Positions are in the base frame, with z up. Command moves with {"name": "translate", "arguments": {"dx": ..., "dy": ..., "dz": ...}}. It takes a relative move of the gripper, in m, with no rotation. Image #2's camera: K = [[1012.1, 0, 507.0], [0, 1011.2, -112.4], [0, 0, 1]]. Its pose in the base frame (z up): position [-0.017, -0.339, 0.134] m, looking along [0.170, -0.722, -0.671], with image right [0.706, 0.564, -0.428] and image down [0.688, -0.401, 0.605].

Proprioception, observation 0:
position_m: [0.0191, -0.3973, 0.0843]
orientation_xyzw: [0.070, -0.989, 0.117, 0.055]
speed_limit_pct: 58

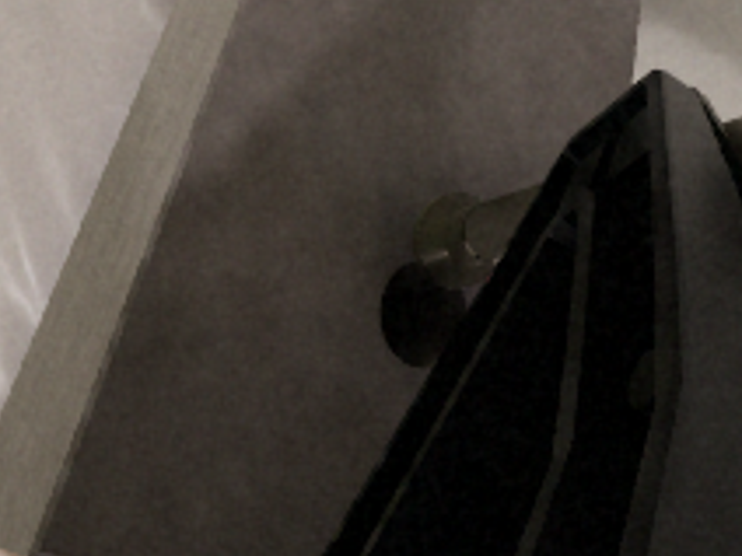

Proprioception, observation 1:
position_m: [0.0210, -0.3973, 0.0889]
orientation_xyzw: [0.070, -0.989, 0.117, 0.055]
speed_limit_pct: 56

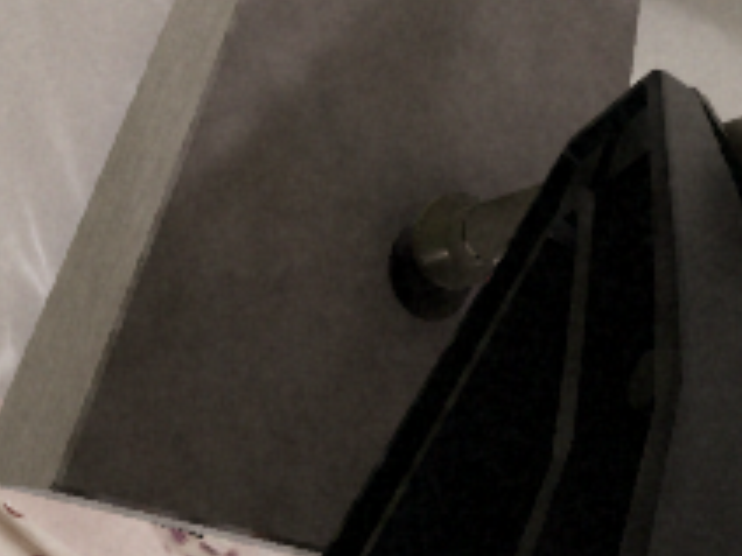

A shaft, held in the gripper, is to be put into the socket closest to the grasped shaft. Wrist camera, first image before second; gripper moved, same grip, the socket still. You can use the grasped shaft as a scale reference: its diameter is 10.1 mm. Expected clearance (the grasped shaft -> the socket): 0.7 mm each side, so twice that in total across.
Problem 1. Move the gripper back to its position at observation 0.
{"name": "translate", "arguments": {"dx": -0.0019, "dy": 0.0000, "dz": -0.0046}}
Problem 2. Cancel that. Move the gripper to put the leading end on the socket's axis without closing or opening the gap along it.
{"name": "translate", "arguments": {"dx": 0.0017, "dy": 0.0000, "dz": 0.0015}}
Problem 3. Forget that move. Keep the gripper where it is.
{"name": "translate", "arguments": {"dx": 0.0000, "dy": 0.0000, "dz": 0.0000}}
